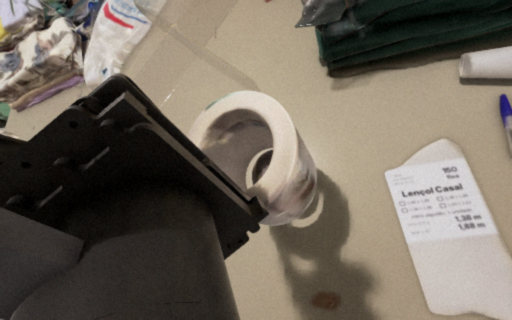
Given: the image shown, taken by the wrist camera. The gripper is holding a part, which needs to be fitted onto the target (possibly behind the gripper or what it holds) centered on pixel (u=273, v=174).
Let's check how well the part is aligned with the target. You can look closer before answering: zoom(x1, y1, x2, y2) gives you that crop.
zoom(210, 90, 360, 240)
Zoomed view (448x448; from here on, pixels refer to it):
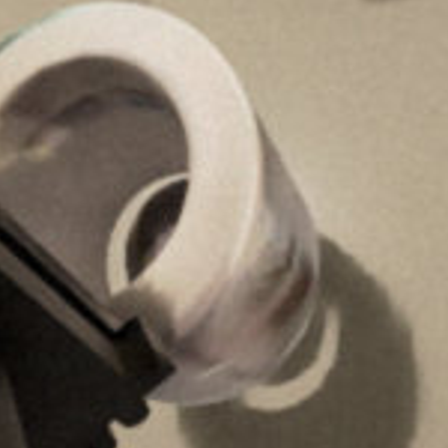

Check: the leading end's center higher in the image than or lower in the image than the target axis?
Lower

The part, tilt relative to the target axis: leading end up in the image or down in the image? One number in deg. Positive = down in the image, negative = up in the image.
4

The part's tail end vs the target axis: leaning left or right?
Left

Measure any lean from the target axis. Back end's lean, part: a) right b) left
b

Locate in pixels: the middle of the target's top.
(191, 252)

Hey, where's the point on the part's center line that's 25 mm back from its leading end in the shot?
(165, 242)

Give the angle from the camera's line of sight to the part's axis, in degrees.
24

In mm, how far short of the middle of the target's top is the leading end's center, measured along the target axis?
Can't tell exactly from this far: about 0 to 12 mm. A closer look would help.

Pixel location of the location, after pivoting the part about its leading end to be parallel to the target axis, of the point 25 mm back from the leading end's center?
(168, 246)

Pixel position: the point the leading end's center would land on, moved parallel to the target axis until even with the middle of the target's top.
(188, 261)
